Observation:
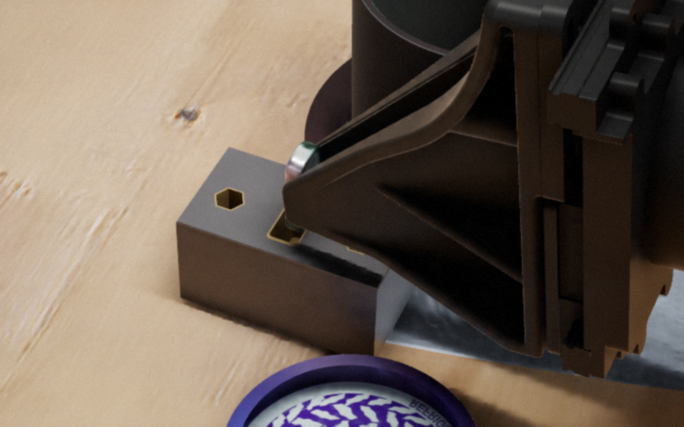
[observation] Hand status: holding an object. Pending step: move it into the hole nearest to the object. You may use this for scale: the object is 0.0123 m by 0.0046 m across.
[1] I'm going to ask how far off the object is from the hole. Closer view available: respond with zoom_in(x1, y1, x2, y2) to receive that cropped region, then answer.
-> zoom_in(210, 110, 360, 260)
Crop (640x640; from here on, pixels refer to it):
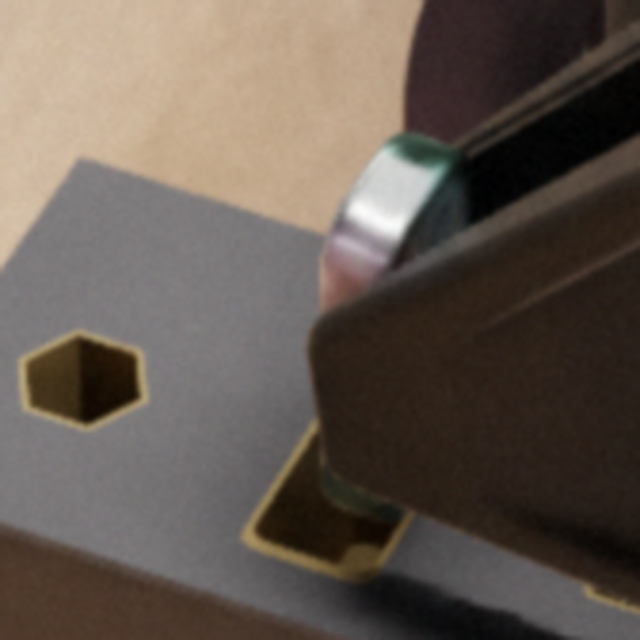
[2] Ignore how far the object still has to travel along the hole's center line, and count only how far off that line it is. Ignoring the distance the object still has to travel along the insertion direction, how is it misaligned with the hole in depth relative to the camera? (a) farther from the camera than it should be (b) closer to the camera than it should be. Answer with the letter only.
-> b
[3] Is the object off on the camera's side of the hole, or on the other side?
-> the camera's side
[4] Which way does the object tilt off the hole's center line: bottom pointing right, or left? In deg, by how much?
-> 0 degrees
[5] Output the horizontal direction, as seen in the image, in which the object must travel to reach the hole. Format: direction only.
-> left
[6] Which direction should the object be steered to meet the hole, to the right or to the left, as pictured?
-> It should be steered to the left.
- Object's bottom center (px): x=397, y=475
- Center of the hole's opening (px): x=361, y=471
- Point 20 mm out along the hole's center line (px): x=362, y=240
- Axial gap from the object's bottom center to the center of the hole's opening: 1.5 mm
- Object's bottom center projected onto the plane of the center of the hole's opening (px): x=396, y=492
